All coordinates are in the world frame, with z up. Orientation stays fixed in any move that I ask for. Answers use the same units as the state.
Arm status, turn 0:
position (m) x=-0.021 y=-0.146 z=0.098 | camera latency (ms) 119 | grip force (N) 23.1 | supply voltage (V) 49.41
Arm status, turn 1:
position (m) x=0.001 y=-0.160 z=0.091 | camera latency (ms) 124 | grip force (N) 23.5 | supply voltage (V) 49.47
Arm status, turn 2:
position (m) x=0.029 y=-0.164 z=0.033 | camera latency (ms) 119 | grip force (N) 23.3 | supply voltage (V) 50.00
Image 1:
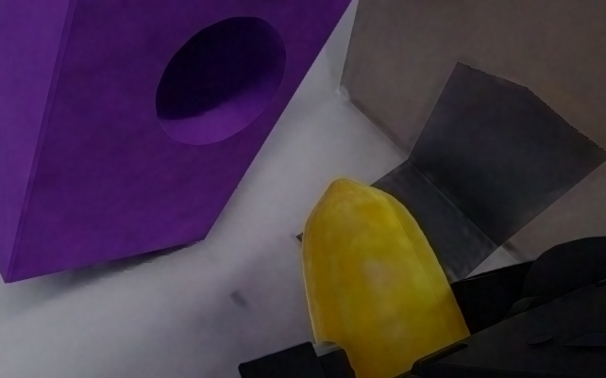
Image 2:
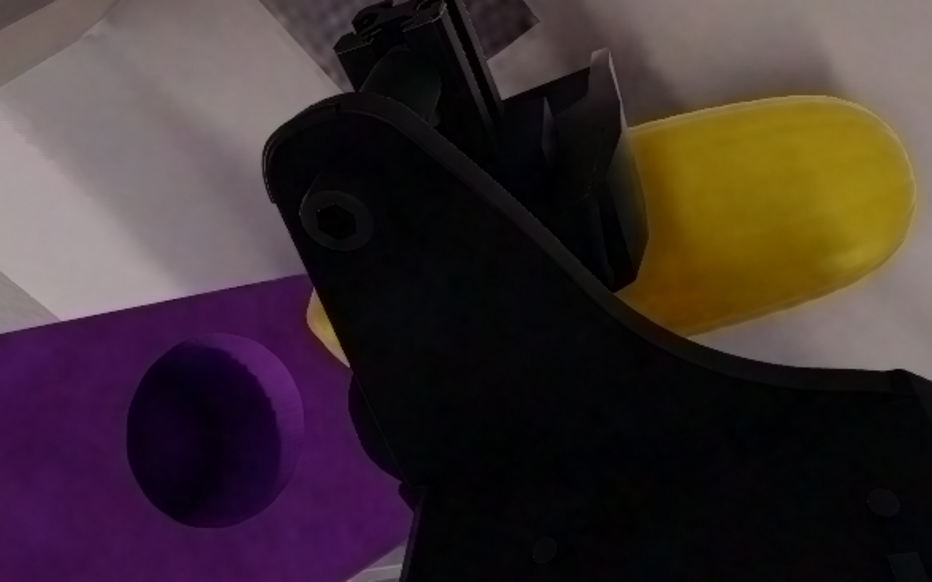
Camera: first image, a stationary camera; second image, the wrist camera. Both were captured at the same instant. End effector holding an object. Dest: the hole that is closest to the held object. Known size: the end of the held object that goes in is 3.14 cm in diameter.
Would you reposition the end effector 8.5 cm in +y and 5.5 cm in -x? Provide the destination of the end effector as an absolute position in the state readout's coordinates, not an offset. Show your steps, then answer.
Now at x=0.029 y=-0.164 z=0.033
Move by x=-0.055 y=0.085 z=0.000
x: 0.029 - 0.055 = -0.026
y: -0.164 + 0.085 = -0.079
z: 0.033 + 0.000 = 0.033
Answer: x=-0.026 y=-0.079 z=0.033
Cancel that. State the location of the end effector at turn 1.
x=0.001 y=-0.160 z=0.091
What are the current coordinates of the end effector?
x=0.029 y=-0.164 z=0.033
